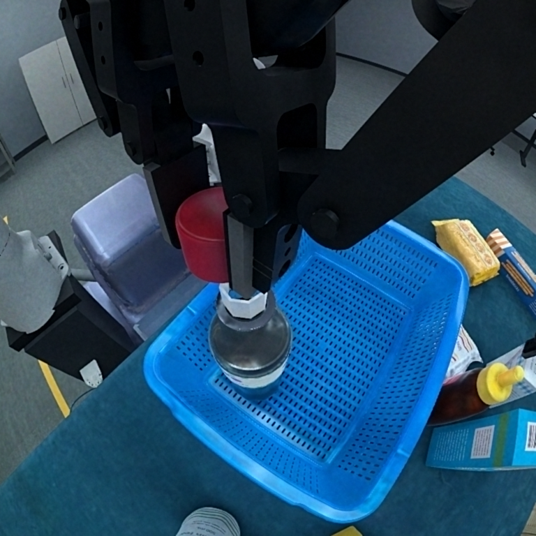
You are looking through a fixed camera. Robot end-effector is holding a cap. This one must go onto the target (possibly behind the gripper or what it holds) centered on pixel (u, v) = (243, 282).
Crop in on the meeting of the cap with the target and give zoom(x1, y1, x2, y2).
zoom(140, 180, 310, 350)
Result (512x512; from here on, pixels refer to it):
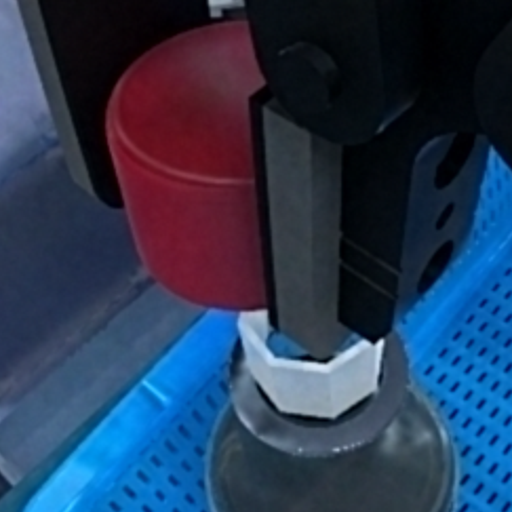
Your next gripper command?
Tilt the cap's top 3° to the left and 3° nearer to the camera, pivoting on its bottom. Move the cap 7 mm to the right and 5 mm further from the camera. Then push it straight on.
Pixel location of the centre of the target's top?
(311, 308)
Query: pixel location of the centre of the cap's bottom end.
(249, 217)
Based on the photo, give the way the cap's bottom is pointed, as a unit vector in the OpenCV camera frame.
[-0.05, 0.62, 0.78]
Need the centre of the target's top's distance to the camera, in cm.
13.4 cm
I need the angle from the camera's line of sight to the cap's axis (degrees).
42°
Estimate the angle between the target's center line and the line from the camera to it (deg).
32°
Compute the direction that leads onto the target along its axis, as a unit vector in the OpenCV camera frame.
[-0.01, 0.57, 0.82]
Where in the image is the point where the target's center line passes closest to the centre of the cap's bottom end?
(295, 180)
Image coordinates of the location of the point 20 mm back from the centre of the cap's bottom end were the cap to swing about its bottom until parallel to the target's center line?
(227, 103)
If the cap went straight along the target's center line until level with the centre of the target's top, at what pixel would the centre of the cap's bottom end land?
(274, 340)
